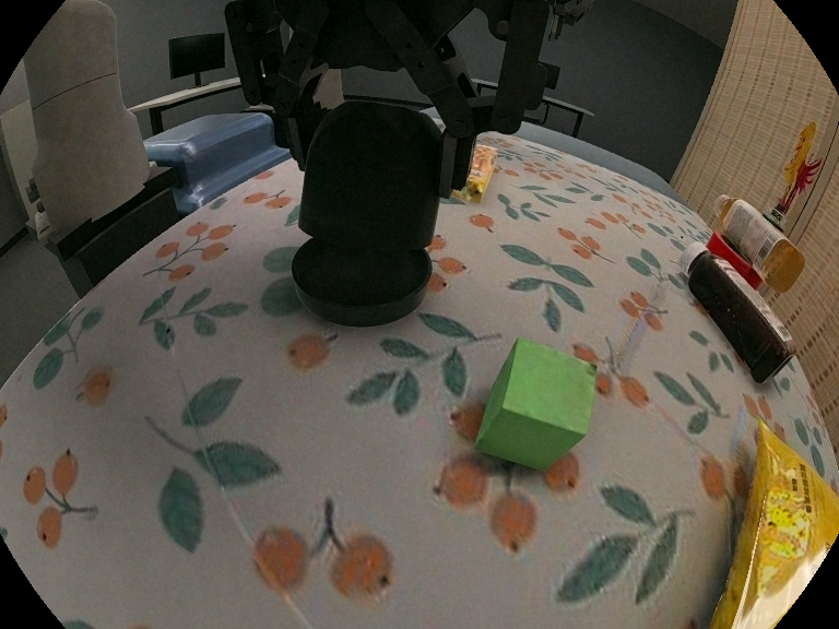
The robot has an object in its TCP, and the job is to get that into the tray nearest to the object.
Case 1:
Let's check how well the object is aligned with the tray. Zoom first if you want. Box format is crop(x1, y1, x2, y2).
crop(230, 20, 540, 330)
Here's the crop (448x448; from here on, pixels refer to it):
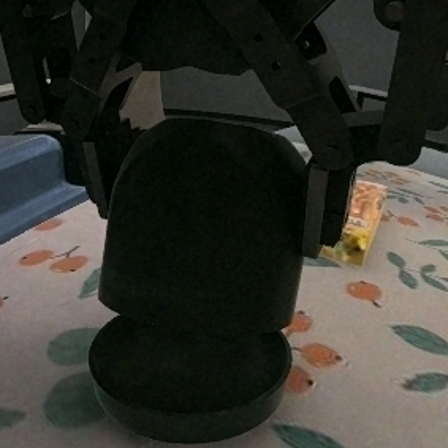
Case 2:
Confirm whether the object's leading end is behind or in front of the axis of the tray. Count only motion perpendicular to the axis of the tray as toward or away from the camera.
behind
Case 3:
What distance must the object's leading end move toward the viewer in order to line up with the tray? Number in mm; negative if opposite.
4
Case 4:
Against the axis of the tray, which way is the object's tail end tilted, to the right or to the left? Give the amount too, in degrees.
right, 6°
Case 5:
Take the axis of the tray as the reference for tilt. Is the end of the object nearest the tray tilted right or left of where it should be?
left
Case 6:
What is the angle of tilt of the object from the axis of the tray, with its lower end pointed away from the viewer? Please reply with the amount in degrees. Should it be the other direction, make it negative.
-15
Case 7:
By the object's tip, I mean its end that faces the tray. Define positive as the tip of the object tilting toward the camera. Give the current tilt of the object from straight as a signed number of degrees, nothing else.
15
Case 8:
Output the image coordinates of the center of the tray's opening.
(190, 346)
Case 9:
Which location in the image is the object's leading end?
(196, 300)
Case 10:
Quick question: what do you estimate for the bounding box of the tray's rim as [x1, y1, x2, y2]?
[94, 299, 286, 412]
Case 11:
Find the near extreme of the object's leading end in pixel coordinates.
(199, 332)
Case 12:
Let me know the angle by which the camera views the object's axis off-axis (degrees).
75°
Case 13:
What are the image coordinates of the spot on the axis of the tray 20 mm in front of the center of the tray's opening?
(191, 304)
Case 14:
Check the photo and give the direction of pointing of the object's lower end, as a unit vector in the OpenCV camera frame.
[-0.19, 0.86, 0.47]
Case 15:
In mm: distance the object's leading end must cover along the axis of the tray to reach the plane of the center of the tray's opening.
19 mm
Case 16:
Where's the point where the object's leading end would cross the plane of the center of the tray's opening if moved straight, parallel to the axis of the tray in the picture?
(195, 341)
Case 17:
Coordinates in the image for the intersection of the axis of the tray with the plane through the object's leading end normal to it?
(191, 306)
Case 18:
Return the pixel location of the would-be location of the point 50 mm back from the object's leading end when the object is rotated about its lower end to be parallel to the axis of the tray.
(202, 177)
